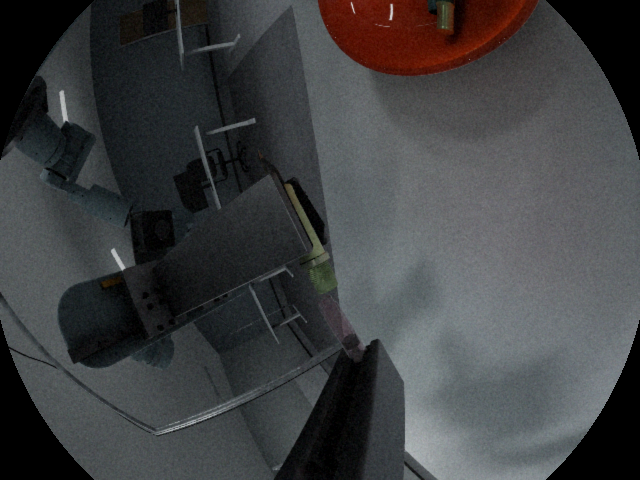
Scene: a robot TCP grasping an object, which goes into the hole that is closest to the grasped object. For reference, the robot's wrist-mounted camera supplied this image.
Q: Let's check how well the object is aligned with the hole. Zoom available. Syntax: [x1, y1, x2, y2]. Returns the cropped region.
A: [280, 270, 380, 370]
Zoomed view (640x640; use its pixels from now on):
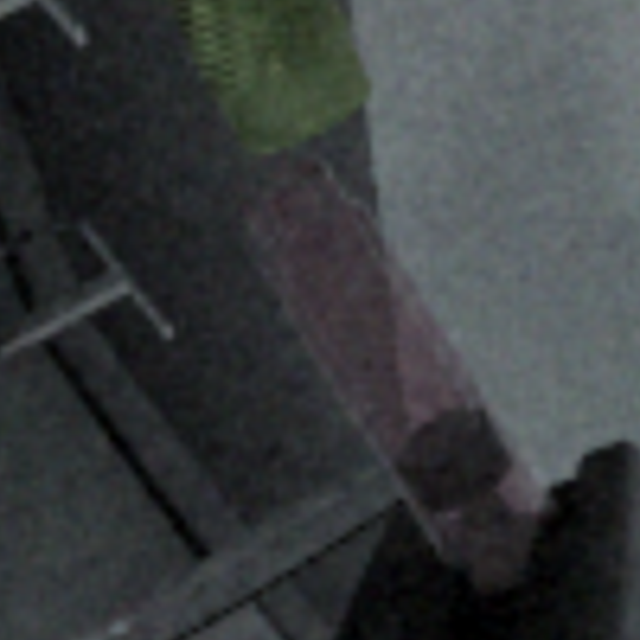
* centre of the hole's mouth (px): (310, 122)
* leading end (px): (281, 184)
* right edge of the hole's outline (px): (366, 93)
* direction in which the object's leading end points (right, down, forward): [-0.50, -0.86, -0.05]
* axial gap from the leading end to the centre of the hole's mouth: 2.6 mm
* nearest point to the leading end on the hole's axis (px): (329, 161)
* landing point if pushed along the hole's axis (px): (261, 145)
